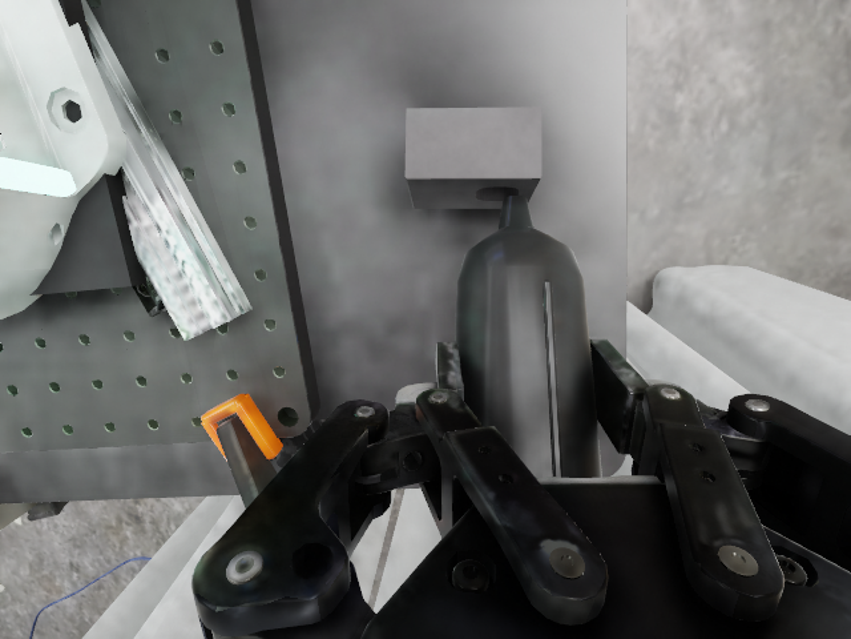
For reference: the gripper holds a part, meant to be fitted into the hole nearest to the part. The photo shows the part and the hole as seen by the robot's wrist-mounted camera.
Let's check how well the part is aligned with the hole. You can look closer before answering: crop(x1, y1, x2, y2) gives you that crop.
crop(370, 130, 600, 360)
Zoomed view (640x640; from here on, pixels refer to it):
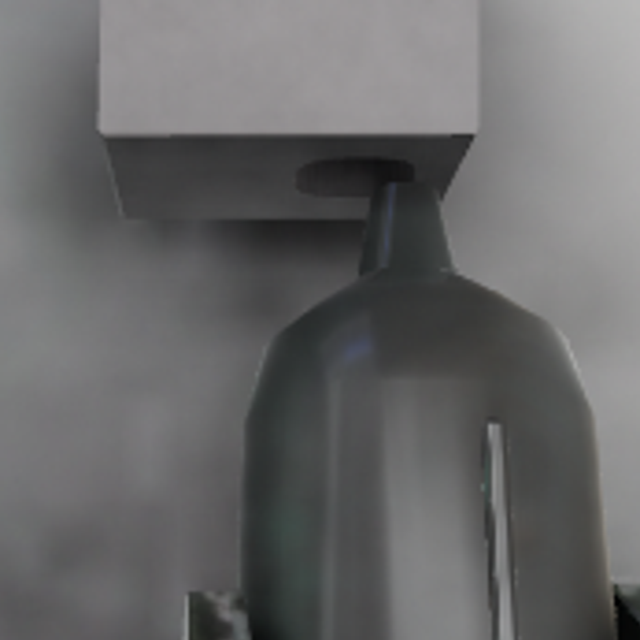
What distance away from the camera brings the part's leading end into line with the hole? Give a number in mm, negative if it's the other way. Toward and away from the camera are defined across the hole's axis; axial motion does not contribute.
2.0
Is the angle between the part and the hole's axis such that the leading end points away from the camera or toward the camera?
Away
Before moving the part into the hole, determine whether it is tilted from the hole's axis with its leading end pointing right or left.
Left
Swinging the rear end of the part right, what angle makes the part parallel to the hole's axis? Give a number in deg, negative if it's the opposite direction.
-2
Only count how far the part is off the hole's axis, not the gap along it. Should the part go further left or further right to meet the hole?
left
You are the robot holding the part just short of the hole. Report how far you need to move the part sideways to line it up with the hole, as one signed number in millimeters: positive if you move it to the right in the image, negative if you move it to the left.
-6.7 mm
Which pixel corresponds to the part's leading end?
(402, 199)
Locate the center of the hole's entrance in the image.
(355, 178)
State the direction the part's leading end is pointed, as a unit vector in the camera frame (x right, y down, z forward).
[0.03, -0.96, 0.29]
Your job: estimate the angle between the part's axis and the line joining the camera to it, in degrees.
59°
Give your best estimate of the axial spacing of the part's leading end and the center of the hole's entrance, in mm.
4.0 mm
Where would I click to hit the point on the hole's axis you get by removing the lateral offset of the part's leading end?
(355, 205)
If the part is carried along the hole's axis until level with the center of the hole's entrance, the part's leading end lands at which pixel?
(402, 172)
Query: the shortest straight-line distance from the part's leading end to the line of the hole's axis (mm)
7.0 mm
